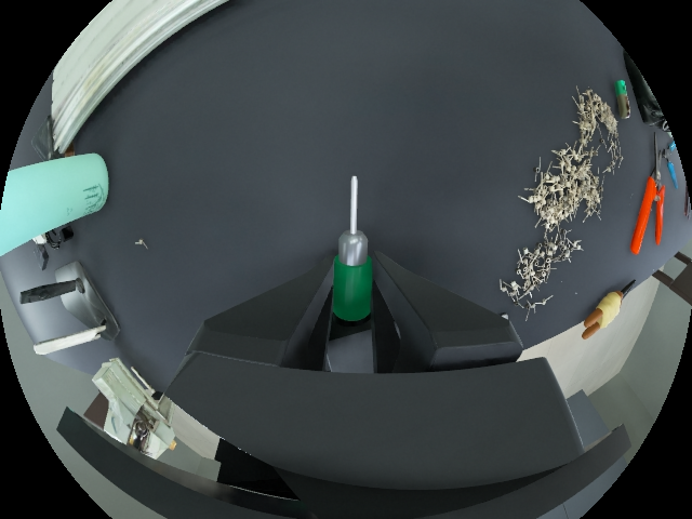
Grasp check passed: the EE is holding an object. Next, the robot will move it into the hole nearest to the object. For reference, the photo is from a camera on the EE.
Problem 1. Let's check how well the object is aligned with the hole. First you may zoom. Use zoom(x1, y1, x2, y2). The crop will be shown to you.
zoom(250, 200, 460, 410)
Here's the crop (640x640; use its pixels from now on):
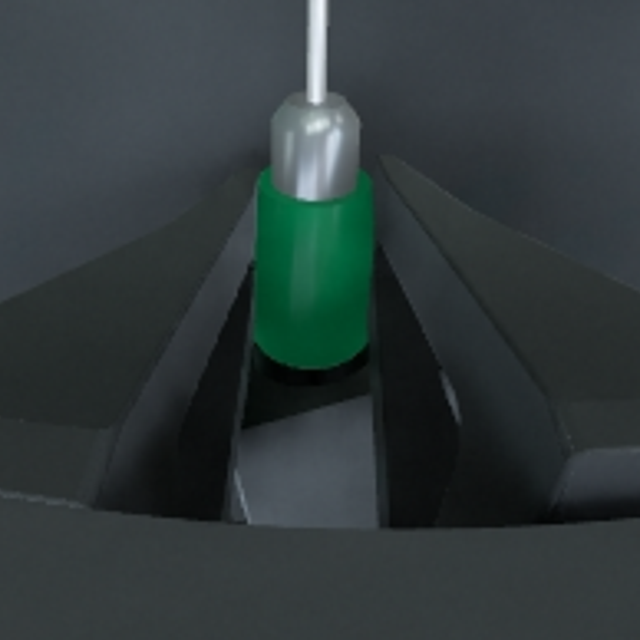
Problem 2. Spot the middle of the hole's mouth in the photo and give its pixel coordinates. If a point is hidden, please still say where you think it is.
(314, 347)
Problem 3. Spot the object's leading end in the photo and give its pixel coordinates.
(310, 334)
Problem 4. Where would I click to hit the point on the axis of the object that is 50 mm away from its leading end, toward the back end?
(317, 19)
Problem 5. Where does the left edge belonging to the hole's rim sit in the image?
(252, 357)
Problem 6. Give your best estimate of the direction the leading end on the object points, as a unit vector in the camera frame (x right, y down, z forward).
[-0.01, 0.90, 0.43]
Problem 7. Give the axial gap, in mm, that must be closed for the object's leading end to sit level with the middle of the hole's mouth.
1.4 mm
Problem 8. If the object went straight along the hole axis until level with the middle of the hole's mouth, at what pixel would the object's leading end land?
(312, 342)
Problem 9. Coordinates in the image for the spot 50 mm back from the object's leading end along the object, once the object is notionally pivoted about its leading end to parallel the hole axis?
(262, 19)
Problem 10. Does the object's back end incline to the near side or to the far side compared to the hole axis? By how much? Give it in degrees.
near side, 4°
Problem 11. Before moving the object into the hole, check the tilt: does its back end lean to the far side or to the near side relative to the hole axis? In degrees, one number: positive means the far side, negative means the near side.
-4
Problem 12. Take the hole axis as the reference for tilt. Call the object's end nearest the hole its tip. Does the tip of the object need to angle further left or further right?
Further right
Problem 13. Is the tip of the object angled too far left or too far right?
Too far left
